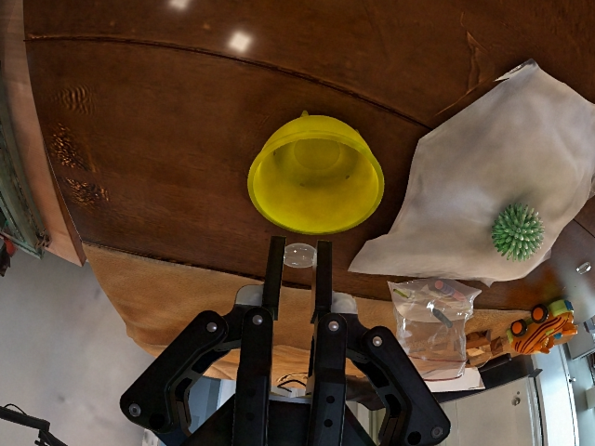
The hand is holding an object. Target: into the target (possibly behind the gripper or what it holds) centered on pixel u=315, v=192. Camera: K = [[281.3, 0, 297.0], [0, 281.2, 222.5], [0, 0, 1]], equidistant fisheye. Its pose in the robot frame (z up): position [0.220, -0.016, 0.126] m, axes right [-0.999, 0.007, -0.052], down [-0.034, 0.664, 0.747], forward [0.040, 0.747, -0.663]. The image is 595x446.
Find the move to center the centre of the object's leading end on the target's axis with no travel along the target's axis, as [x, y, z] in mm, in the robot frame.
[-6.8, -34.2, 0.0]
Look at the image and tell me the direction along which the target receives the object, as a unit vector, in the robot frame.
[0.00, 0.00, -1.00]
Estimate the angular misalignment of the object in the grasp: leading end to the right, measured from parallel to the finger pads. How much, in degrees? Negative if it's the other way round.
-2
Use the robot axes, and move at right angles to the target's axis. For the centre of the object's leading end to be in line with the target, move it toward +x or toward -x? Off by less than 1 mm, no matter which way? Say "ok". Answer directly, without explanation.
-x
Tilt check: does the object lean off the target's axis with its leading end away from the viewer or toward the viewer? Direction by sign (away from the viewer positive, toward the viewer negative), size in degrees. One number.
-8
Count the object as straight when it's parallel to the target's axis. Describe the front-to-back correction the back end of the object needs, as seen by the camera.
Leaning toward the camera
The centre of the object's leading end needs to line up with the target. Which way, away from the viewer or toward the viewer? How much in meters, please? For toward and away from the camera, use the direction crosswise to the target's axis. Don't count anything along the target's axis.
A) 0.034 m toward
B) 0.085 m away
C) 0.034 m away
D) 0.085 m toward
A
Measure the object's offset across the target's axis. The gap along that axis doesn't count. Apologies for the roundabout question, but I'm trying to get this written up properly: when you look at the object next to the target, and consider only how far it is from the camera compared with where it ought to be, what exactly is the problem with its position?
It's too far from the camera
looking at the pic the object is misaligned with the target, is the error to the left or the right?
to the left
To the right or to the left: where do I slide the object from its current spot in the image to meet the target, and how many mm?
To the right, 7 mm
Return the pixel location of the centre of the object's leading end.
(299, 246)
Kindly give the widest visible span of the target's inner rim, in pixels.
126
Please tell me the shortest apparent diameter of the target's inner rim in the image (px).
93
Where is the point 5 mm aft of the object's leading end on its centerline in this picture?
(299, 255)
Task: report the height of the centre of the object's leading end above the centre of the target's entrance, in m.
0.004
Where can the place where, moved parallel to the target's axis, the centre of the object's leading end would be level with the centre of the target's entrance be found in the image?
(300, 240)
